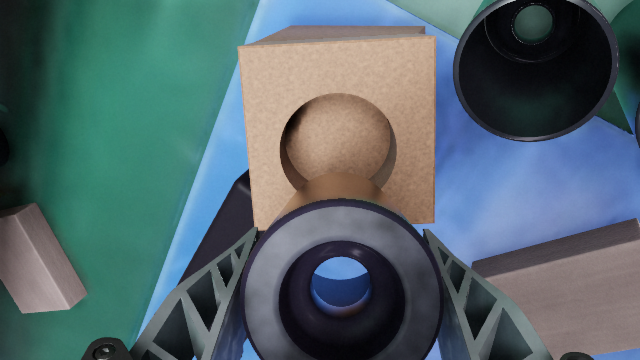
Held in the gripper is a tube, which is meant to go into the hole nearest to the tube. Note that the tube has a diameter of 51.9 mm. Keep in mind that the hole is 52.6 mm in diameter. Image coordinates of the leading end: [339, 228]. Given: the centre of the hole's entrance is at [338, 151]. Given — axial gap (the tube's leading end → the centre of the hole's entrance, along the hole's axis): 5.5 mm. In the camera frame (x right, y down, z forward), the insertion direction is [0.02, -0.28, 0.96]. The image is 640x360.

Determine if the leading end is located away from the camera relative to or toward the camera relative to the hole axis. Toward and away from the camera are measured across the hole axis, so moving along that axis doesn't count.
away
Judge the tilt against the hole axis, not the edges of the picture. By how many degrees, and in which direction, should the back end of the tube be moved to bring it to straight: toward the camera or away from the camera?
12°, away from the camera
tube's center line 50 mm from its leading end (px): [340, 251]
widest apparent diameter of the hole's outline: 117 px
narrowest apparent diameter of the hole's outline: 113 px
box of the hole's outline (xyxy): [279, 92, 396, 207]
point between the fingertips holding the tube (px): [340, 246]
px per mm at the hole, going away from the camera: 2.2
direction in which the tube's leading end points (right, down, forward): [0.03, -0.08, 1.00]
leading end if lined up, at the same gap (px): [338, 154]
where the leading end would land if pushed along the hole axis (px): [339, 224]
